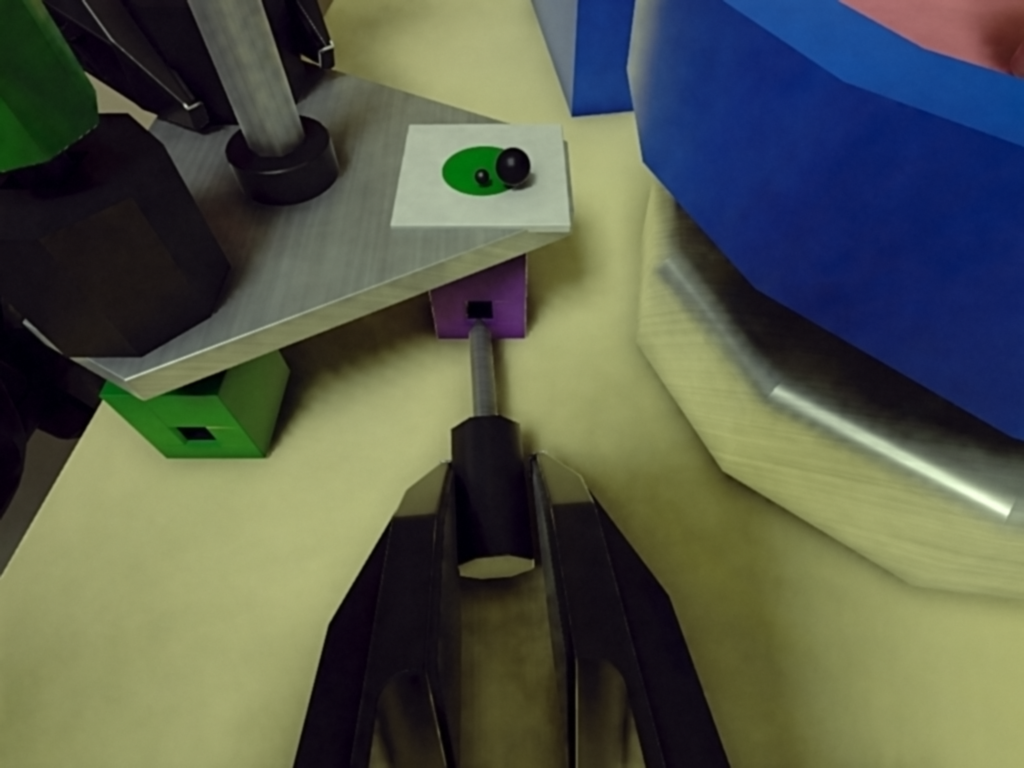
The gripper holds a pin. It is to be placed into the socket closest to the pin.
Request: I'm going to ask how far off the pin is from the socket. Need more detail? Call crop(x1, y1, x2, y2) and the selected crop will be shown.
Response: crop(390, 250, 560, 420)
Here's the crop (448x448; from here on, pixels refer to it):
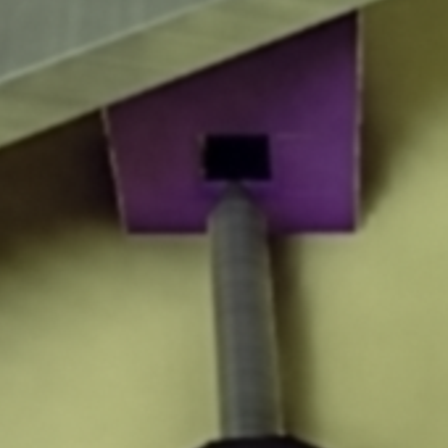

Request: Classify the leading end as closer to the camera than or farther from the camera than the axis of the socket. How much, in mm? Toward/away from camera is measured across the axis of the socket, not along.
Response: Closer, 0.2 mm

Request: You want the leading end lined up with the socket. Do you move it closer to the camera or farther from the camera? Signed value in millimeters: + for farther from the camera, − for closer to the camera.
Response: 0.2

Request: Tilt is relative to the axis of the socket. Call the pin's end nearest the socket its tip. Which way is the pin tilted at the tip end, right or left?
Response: Left

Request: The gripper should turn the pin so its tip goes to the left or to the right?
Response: So the tip goes to the right.

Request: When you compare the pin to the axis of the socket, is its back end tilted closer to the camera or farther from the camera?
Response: Farther

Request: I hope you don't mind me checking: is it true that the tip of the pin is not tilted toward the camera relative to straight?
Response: No

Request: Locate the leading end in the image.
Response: [234, 186]

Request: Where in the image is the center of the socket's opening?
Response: [235, 163]

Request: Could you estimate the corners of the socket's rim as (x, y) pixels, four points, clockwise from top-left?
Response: [197, 139], [267, 138], [271, 186], [204, 187]

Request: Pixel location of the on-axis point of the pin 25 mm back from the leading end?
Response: [250, 430]

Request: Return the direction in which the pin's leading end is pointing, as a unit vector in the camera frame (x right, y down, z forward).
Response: [-0.08, -0.84, 0.54]

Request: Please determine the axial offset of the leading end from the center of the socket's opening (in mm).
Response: 2.9 mm

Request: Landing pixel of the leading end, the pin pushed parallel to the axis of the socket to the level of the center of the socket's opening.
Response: [235, 161]
